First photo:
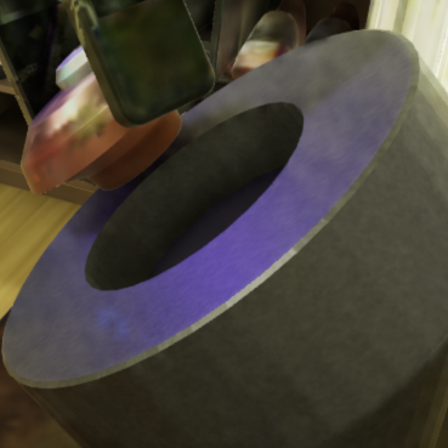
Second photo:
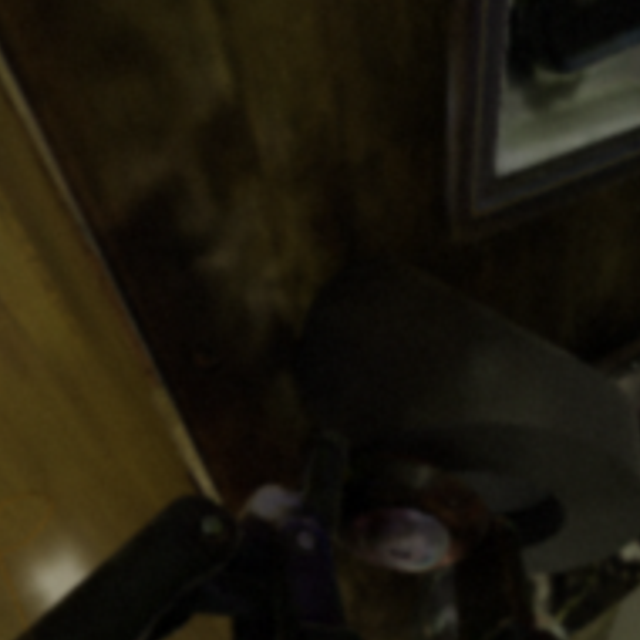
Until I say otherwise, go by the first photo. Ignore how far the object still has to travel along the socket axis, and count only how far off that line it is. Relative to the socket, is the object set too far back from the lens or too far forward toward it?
Too far back from the lens, 32.5 mm.
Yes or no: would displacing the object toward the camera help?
Yes
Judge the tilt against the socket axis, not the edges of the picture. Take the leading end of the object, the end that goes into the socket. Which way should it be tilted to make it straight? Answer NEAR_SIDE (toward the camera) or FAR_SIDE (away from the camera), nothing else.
FAR_SIDE
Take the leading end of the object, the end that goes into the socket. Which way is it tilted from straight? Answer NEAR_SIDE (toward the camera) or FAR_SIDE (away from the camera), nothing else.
NEAR_SIDE
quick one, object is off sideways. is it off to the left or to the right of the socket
to the left
